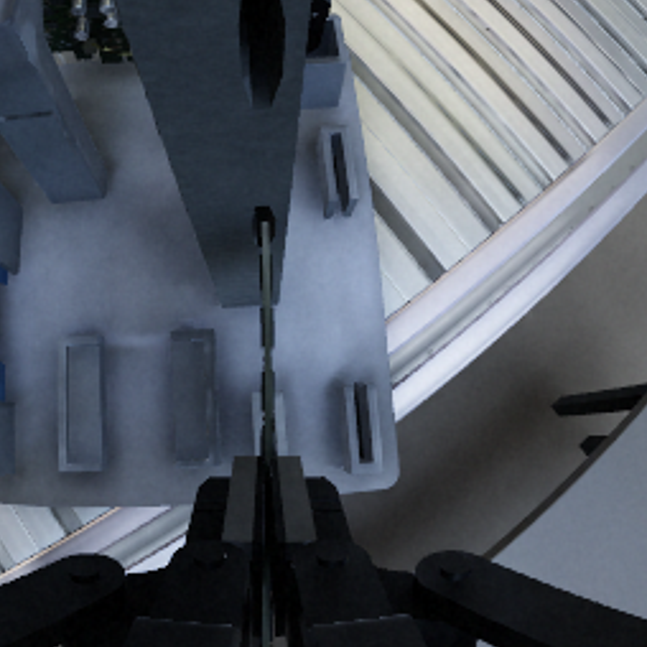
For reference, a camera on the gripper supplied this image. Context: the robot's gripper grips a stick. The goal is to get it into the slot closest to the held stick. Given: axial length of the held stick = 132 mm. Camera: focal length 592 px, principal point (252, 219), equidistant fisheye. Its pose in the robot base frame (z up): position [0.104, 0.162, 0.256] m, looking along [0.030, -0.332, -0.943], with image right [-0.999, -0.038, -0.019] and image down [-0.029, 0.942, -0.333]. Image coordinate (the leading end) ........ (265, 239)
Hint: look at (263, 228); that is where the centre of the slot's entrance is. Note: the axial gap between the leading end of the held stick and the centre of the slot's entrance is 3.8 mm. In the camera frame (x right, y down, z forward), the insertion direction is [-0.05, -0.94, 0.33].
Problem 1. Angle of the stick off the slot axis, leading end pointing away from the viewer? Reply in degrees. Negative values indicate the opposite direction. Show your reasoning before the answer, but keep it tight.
If it were straight, the stick would be seen about 73° from end-on
It's seen about 74° from end-on
Its tail end leans 74 - 73 = 1° away from the viewer, so its leading end points toward the viewer
Final answer: -1

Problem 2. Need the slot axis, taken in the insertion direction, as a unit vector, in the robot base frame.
[0.09, -1.00, 0.00]

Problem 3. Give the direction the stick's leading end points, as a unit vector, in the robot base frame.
[0.04, -1.00, 0.03]

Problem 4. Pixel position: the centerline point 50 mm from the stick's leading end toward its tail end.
(266, 440)

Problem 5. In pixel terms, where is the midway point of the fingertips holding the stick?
(266, 507)

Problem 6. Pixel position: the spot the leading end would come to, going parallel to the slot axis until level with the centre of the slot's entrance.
(264, 224)
